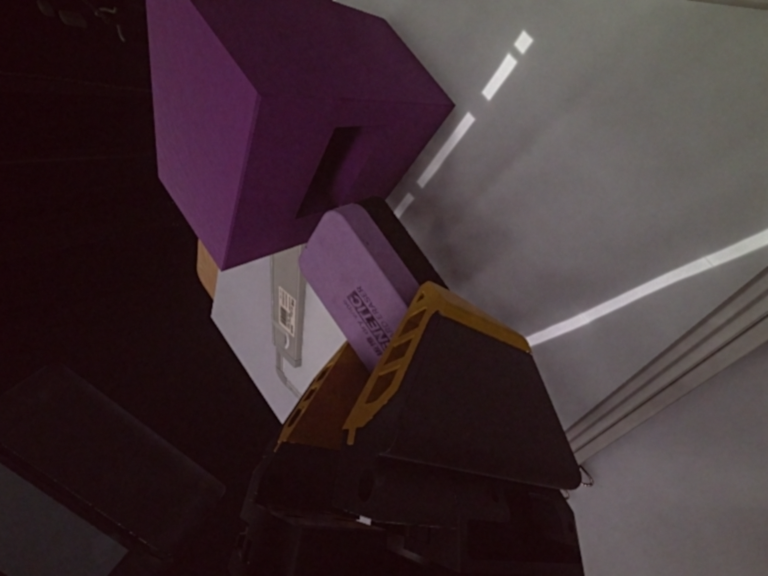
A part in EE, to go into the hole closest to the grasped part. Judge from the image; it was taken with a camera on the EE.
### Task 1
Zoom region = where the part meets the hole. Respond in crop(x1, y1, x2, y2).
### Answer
crop(180, 0, 510, 330)
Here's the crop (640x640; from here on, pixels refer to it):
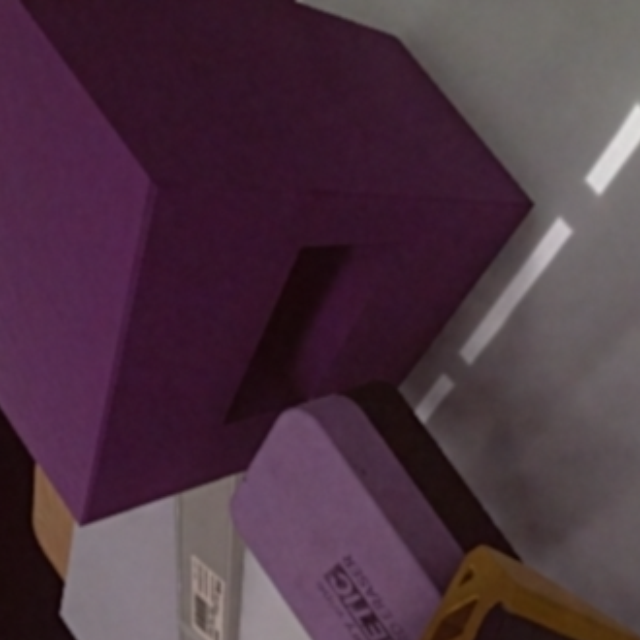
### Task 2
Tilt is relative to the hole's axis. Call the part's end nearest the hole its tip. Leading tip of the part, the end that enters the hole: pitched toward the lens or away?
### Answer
Toward the lens
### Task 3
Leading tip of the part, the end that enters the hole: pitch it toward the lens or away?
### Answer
Away
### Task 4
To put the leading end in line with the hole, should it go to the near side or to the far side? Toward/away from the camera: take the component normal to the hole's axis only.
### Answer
near side
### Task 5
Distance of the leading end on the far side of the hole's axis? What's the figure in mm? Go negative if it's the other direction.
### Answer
11
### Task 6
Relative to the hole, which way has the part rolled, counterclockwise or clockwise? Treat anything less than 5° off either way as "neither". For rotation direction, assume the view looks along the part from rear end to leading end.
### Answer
neither
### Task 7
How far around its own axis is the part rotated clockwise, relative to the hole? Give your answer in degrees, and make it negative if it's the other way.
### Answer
0
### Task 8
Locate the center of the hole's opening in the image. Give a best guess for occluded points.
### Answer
(305, 340)
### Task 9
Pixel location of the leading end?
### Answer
(294, 439)
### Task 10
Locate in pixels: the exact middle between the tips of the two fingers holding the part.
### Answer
(417, 604)
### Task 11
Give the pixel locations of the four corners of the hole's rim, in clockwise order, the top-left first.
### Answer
(301, 245), (402, 242), (308, 402), (221, 425)
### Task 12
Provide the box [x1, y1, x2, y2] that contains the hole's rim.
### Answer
[221, 242, 402, 425]
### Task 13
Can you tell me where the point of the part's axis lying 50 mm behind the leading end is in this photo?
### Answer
(412, 606)
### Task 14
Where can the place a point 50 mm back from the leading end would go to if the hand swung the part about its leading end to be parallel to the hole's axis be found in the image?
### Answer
(414, 605)
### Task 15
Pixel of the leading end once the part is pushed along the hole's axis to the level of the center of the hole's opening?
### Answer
(265, 399)
